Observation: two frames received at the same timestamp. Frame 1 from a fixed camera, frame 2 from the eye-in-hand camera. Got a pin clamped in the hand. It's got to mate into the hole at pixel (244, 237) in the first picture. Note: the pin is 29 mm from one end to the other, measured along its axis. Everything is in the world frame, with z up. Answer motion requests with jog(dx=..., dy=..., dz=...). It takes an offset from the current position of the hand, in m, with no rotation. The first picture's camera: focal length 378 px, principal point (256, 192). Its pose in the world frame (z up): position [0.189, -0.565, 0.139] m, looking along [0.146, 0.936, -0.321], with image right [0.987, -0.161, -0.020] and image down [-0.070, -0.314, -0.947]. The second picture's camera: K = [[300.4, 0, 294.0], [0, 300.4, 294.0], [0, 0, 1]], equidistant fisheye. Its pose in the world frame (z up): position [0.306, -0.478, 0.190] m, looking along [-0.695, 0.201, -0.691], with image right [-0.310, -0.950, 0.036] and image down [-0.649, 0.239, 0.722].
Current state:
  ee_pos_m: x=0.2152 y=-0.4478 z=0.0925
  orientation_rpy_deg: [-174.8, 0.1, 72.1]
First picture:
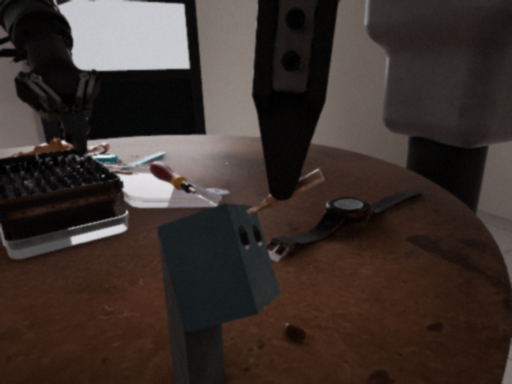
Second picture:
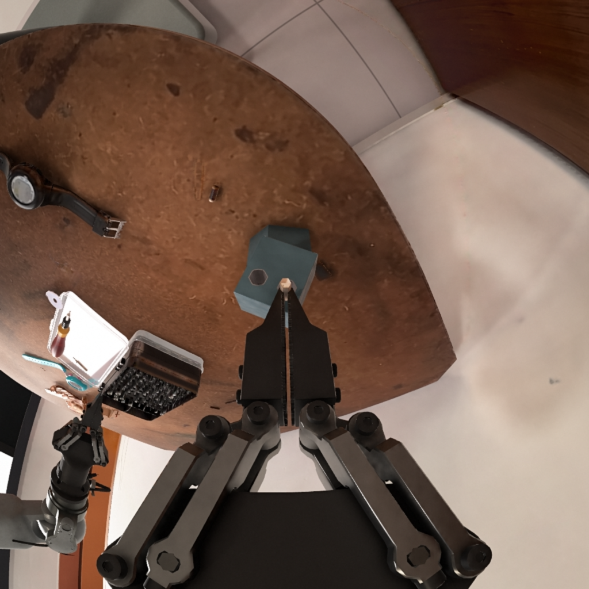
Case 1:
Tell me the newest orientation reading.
[-174.8, 0.1, 72.1]
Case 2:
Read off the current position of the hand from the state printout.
x=0.2152 y=-0.4478 z=0.0925
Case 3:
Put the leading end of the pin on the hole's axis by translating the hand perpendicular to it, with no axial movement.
jog(dx=0.0025, dy=-0.0013, dz=-0.0071)
